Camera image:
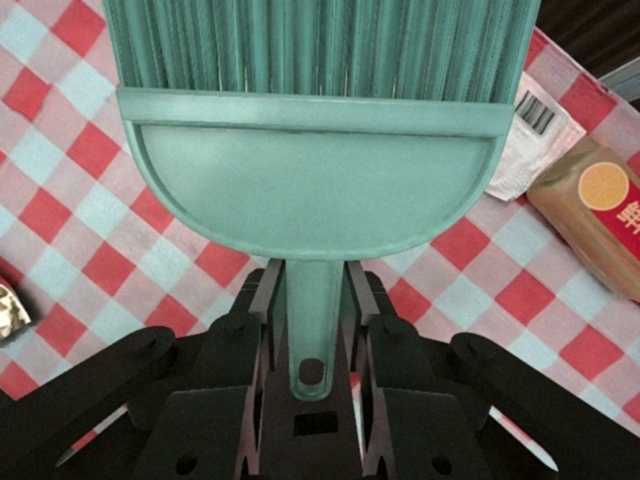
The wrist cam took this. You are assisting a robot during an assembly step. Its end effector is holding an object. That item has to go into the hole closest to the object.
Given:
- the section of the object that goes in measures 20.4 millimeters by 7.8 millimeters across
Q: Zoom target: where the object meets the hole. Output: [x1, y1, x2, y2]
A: [220, 280, 410, 470]
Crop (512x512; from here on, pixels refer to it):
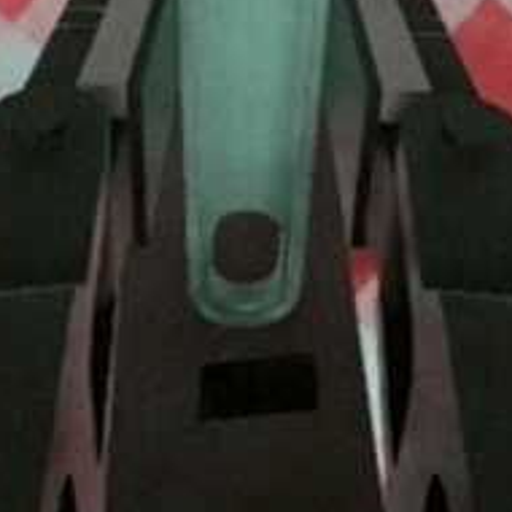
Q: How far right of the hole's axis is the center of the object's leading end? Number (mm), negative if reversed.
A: 1
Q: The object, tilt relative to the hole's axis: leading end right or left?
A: Left
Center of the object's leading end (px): x=243, y=309
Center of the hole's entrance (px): x=257, y=385
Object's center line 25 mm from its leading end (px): x=247, y=207
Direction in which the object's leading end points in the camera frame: [-0.04, 0.93, 0.36]
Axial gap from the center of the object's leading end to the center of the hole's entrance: 23 mm
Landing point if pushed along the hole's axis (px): x=261, y=388
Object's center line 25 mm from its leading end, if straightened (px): x=221, y=208
